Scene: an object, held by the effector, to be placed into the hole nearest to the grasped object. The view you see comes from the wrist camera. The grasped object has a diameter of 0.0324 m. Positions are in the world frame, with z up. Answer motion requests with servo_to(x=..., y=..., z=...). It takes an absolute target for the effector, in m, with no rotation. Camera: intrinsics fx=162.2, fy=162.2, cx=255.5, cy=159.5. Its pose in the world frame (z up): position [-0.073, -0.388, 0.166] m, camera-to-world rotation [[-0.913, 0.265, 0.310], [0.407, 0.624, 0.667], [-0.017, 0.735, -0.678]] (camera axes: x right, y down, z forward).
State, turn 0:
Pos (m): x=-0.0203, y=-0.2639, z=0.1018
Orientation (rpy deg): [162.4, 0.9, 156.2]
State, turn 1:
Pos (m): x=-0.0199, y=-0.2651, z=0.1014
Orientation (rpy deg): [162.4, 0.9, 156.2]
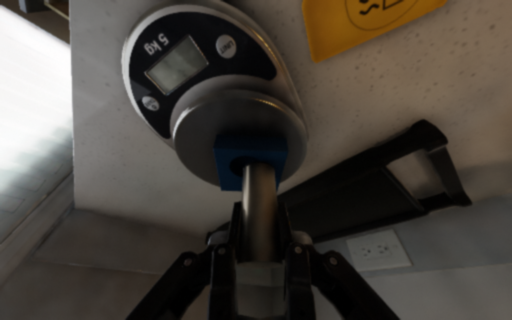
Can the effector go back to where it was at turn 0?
servo_to(x=-0.0203, y=-0.2639, z=0.1018)

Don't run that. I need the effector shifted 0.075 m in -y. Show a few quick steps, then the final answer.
Now at x=-0.0199, y=-0.2651, z=0.1014
Move by x=0.0000, y=-0.0750, z=0.0000
x: -0.0199 + 0.0000 = -0.0199
y: -0.2651 - 0.0750 = -0.3401
z: 0.1014 + 0.0000 = 0.1014
So: servo_to(x=-0.0199, y=-0.3401, z=0.1014)
